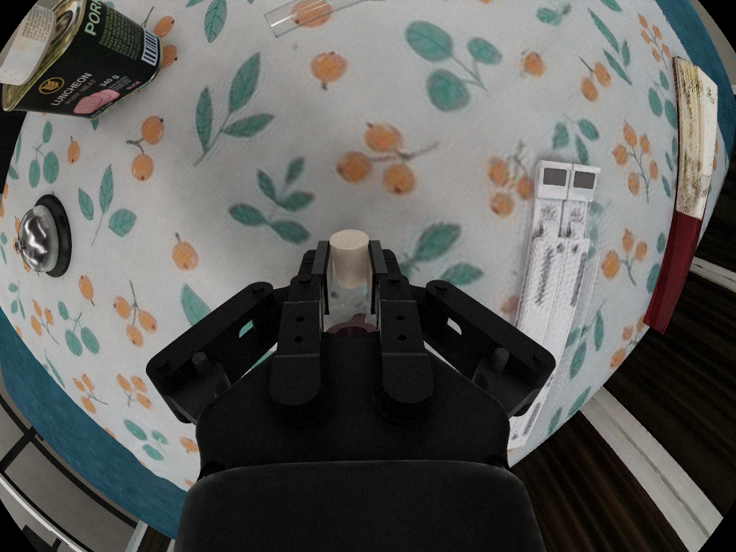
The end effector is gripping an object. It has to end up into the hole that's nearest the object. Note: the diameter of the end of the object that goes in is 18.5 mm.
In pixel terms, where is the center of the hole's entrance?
(351, 333)
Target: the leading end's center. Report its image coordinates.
(351, 280)
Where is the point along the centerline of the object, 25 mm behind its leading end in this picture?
(349, 241)
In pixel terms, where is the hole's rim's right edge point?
(367, 332)
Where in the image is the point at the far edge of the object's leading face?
(350, 271)
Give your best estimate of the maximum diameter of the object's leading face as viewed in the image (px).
29 px
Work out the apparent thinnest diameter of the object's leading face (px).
18 px
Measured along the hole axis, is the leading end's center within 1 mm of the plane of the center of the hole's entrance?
no
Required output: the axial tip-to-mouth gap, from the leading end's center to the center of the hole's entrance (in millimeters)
35.9 mm
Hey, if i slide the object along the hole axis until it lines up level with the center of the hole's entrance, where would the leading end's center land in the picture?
(355, 336)
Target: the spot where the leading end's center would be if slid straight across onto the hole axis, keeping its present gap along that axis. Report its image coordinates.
(348, 277)
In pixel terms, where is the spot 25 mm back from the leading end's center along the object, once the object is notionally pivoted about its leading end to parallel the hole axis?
(349, 235)
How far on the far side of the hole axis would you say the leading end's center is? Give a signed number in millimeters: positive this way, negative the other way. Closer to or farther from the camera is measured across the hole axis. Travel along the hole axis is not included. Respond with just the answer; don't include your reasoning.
-4.5
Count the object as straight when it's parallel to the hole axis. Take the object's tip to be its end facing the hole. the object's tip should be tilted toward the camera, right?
yes
